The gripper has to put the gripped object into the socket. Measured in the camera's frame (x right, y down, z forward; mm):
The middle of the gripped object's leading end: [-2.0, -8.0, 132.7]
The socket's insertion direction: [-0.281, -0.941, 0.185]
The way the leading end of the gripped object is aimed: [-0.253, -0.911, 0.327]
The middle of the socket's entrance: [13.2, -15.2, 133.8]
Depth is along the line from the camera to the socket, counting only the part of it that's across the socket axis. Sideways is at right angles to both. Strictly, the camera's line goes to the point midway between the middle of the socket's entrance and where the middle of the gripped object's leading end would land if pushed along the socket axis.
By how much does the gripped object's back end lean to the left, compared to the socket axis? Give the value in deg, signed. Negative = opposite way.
0.5
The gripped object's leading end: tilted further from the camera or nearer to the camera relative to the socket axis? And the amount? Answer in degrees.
Further, 8.4 degrees
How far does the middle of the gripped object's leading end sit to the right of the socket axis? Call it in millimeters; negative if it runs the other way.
-16.5
